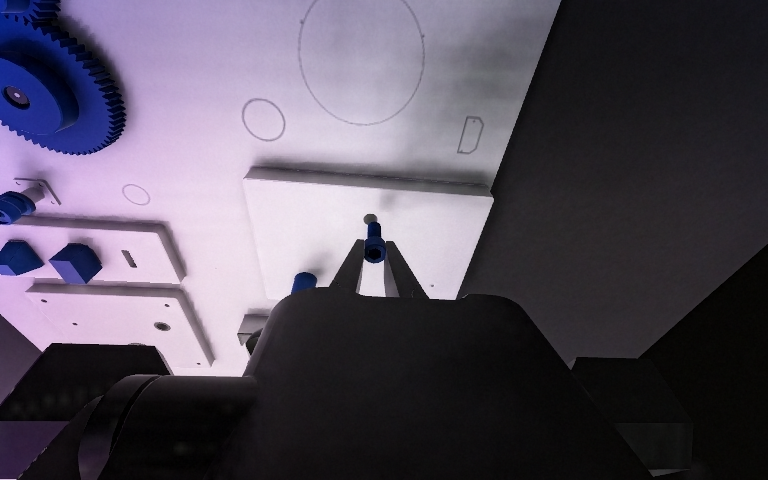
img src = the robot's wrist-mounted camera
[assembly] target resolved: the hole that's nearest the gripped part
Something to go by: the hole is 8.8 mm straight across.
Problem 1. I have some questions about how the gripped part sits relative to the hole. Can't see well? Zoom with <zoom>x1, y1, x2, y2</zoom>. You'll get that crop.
<zoom>320, 190, 420, 290</zoom>
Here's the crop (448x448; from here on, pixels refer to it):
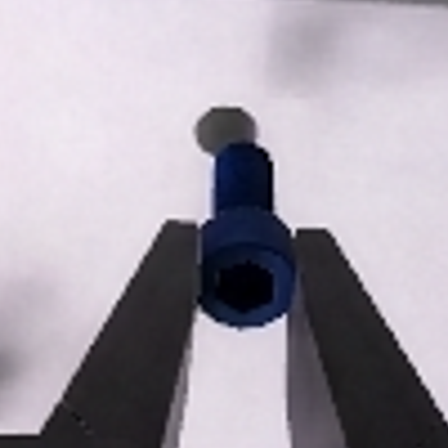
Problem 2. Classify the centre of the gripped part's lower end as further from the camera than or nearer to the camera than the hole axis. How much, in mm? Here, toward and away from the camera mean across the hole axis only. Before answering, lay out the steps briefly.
Leading end at (243, 165), hole at (226, 132)
Gap along the axis ≈ 11.1 mm
Pushed straight in, it lands at (242, 118)
Its miss has a component of 14.1 px nearer to the camera
Scale that way ≈ 5.85 px/mm
Offset = 14.1 / 5.85 = 2.4 mm
Final answer: Nearer, 2.4 mm
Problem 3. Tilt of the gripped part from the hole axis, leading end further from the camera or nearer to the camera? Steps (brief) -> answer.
If it were straight, the gripped part would be seen about 36° from end-on
It's seen about 30° from end-on
Its rear end leans 36 - 30 = 6° nearer to the camera, so its leading end points further from the camera
Final answer: Further
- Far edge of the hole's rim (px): (227, 158)
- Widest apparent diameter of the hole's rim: 63 px
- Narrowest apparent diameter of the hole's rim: 51 px
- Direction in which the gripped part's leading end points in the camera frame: [-0.03, -0.54, 0.84]
